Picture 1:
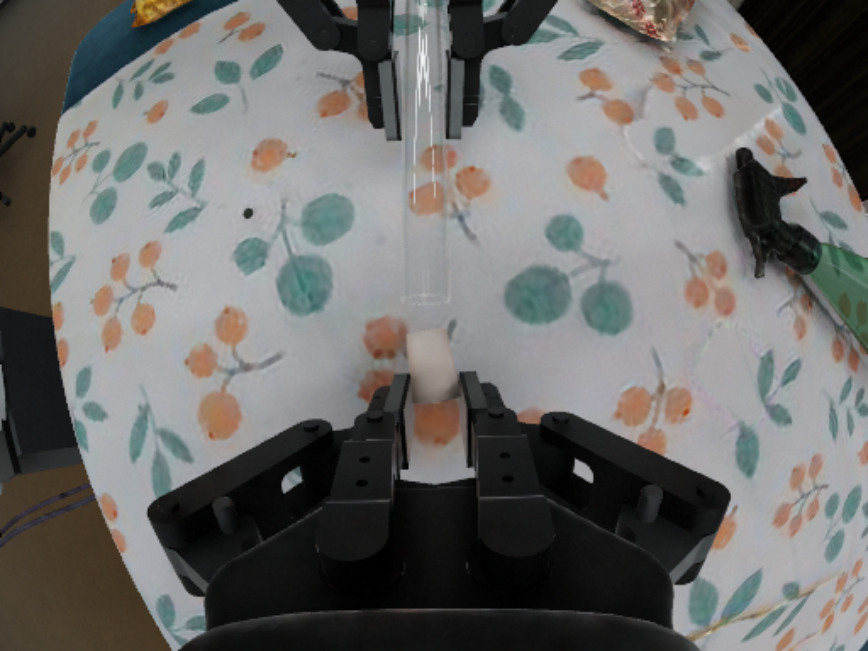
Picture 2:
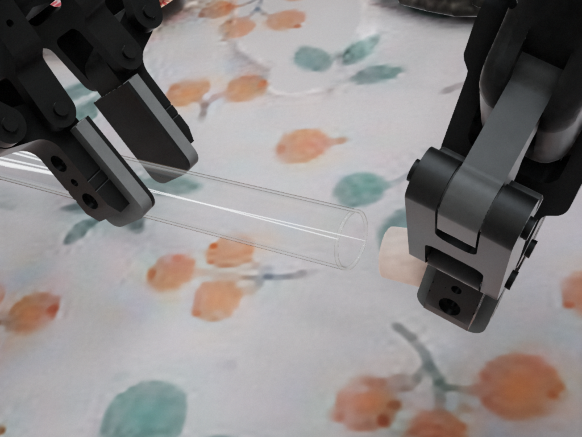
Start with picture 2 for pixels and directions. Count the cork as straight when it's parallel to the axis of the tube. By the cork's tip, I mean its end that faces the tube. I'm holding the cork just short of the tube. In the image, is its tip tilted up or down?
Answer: Down
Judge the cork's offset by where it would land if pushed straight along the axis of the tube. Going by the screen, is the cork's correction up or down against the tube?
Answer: The correction is up on the screen.
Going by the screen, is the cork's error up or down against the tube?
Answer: The error is down on the screen.
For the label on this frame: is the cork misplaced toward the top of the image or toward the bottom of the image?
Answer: Bottom
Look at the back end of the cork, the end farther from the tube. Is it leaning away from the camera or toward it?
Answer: Away
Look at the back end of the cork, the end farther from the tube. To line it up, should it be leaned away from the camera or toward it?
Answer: Toward it
